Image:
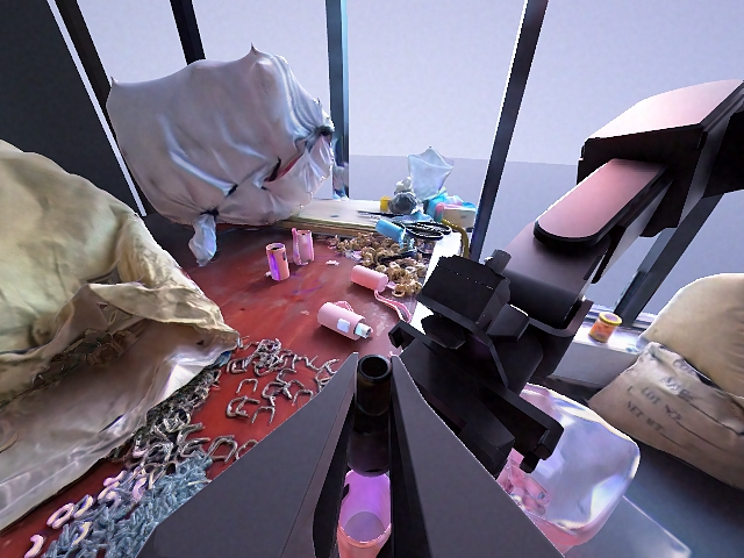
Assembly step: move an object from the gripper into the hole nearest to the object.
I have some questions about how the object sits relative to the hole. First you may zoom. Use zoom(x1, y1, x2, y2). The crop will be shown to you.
zoom(250, 298, 510, 558)
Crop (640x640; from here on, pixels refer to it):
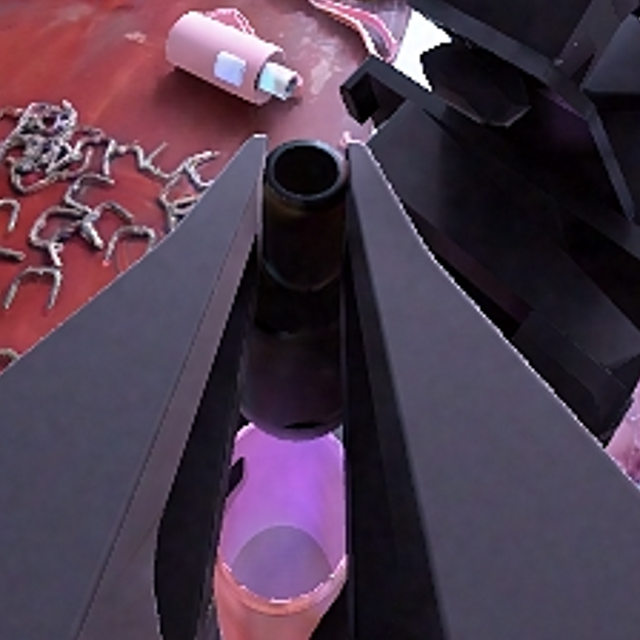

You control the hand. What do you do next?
Swing the object's rear end 3 degrees nearer to the camera, pivoting on its leading end. Move the object 2 mm to the left and 13 mm nearer to the camera. Then push it straight in.
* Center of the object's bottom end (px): [297, 363]
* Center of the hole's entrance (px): [283, 501]
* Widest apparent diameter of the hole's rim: 178 px
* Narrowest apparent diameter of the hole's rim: 139 px
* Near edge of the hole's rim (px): [280, 600]
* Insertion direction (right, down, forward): [-0.02, 0.86, 0.50]
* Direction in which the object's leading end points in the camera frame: [-0.03, 0.88, 0.47]
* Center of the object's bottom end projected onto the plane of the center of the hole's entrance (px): [294, 424]
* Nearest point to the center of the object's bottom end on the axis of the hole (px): [284, 443]
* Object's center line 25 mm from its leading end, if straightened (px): [299, 288]
